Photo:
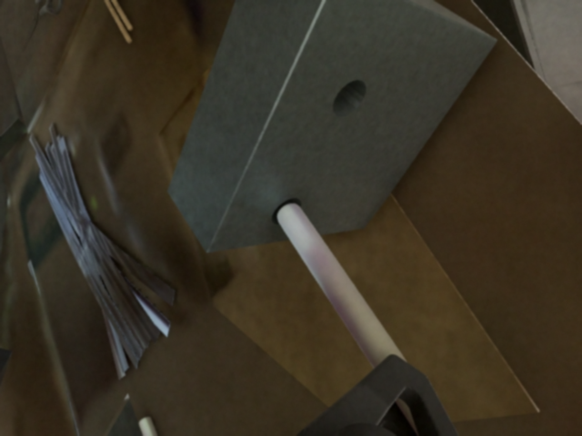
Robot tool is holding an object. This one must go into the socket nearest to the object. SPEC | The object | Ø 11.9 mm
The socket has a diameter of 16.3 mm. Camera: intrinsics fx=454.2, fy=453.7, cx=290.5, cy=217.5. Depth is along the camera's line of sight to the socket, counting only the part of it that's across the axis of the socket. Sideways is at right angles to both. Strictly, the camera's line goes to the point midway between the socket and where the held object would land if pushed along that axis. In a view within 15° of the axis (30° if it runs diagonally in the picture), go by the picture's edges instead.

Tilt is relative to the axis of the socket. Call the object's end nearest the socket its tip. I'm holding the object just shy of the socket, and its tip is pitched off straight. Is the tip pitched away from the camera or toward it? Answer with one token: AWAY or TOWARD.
AWAY

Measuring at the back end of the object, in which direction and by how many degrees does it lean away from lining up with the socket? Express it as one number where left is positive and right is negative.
+4°

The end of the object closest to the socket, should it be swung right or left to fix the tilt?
It should be swung left.

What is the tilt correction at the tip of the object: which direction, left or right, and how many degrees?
Left, 4°

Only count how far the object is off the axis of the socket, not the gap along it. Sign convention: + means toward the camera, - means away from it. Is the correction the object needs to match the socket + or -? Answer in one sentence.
The correction is -.

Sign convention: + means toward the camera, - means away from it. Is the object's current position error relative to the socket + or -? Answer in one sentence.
The error is +.

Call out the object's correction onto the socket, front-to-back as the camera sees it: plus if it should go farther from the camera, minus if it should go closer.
+1.9 mm
